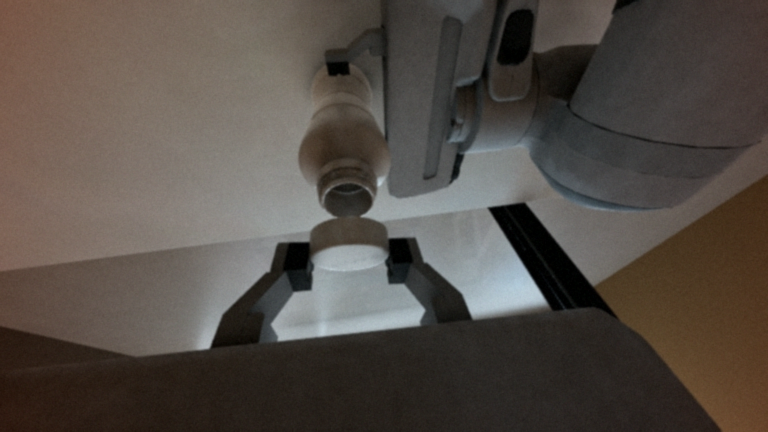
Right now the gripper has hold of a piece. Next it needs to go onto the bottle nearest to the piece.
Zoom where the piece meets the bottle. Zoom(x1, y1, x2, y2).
zoom(260, 130, 410, 280)
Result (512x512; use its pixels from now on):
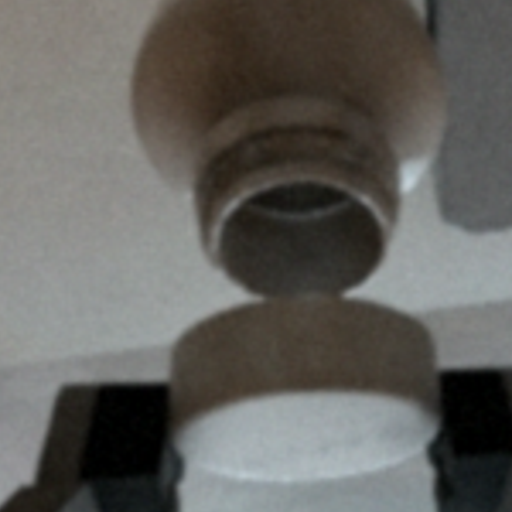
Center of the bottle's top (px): (302, 246)
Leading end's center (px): (306, 358)
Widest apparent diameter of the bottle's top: 186 px
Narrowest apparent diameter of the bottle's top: 132 px
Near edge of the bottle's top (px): (298, 174)
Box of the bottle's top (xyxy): [207, 174, 393, 307]
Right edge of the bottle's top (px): (393, 242)
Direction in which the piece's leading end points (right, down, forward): [-0.10, -0.86, 0.50]
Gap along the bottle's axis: 30.5 mm
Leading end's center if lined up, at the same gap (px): (310, 383)
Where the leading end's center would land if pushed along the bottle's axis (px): (298, 220)
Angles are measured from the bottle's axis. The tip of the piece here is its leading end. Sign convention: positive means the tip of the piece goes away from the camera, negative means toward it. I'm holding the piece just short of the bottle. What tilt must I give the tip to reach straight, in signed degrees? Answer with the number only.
12
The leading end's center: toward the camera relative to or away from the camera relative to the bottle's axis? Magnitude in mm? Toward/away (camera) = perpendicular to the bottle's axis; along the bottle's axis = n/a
Toward, 6.5 mm
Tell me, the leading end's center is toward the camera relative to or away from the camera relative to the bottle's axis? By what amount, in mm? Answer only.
Toward, 6.5 mm
